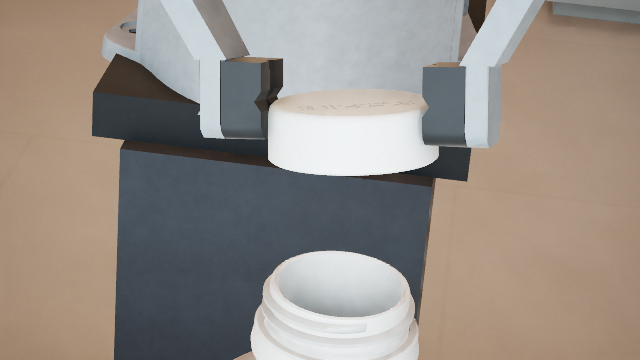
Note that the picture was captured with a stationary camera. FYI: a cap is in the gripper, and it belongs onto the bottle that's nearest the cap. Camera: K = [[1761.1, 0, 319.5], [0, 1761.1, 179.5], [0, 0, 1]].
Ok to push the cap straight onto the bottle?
No. Swing the cap's top 6.1° right and 13.5° to the near side, pivoting on its leading end. Then push it straight on.
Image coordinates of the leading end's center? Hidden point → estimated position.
[353, 157]
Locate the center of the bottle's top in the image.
[340, 283]
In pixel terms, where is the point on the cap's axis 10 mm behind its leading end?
[352, 114]
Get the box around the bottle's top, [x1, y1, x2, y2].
[270, 249, 411, 319]
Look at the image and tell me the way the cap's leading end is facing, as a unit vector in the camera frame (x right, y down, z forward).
[0.02, 0.98, 0.22]
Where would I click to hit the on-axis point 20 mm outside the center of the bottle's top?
[347, 208]
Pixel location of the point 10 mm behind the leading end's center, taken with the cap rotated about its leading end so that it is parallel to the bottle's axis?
[357, 117]
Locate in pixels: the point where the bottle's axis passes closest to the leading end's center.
[352, 157]
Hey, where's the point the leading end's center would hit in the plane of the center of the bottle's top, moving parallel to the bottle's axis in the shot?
[341, 283]
